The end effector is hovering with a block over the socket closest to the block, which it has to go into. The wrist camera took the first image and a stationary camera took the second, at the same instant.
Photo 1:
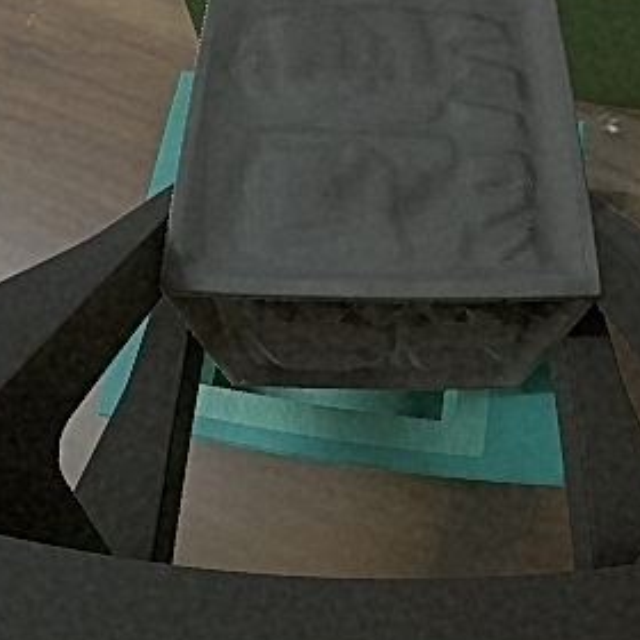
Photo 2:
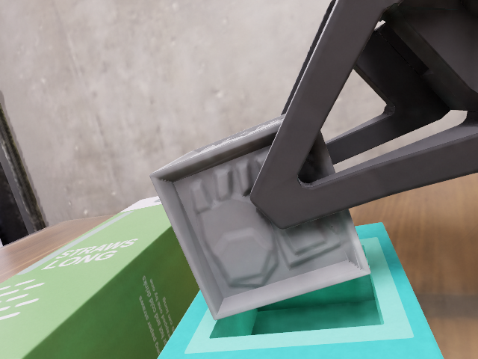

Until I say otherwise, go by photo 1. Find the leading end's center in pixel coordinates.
(376,258)
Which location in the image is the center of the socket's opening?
(337,274)
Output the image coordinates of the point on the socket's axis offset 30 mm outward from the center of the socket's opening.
(331,231)
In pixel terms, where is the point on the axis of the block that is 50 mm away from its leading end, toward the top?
(382,120)
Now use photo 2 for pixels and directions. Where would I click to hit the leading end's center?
(287,262)
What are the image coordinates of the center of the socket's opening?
(296,285)
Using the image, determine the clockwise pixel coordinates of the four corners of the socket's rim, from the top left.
(244,262), (363,245), (384,324), (208,338)
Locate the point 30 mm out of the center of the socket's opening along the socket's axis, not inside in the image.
(278,210)
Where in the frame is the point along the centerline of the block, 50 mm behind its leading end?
(240,144)
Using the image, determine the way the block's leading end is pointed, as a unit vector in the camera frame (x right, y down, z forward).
[0.37, 0.92, 0.16]
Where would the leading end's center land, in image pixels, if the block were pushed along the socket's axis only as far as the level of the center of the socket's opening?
(290,276)
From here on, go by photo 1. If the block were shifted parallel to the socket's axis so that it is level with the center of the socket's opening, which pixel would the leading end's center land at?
(375,265)
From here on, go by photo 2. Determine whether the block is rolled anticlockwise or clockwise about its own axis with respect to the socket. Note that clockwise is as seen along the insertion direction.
Anticlockwise
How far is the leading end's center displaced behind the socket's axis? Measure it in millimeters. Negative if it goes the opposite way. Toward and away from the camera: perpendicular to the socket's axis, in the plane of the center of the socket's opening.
7.9
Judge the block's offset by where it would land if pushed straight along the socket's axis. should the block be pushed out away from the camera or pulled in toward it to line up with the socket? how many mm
pulled in toward the camera, 7.9 mm
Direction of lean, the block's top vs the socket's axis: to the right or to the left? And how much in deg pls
Left, 7.1°
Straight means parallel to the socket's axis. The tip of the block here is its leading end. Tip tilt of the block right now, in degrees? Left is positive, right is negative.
-7.1°
